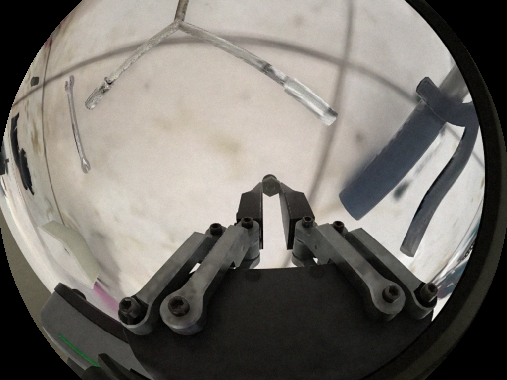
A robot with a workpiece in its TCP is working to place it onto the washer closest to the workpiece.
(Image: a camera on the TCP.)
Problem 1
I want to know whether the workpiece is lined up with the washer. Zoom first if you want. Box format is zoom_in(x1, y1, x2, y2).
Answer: zoom_in(220, 140, 320, 240)
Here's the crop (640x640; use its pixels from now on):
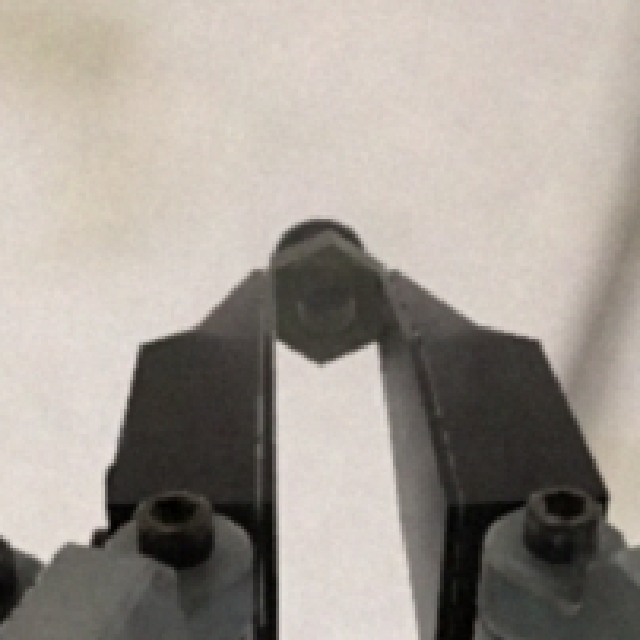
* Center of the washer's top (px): [320, 271]
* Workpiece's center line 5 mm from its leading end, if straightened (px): [325, 303]
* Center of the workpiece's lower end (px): [324, 287]
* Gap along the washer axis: 10 mm
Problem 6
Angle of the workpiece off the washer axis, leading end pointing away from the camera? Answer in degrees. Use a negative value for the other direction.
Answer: -2
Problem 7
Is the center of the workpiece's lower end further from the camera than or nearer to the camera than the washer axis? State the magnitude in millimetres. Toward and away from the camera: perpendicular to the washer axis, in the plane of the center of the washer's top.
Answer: Nearer, 2 mm
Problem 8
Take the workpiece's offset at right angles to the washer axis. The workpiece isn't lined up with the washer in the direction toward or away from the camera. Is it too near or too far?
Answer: Too near
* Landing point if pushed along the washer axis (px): [321, 260]
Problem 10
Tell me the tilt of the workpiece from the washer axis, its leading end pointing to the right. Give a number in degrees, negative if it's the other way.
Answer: 0
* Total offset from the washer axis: 2 mm
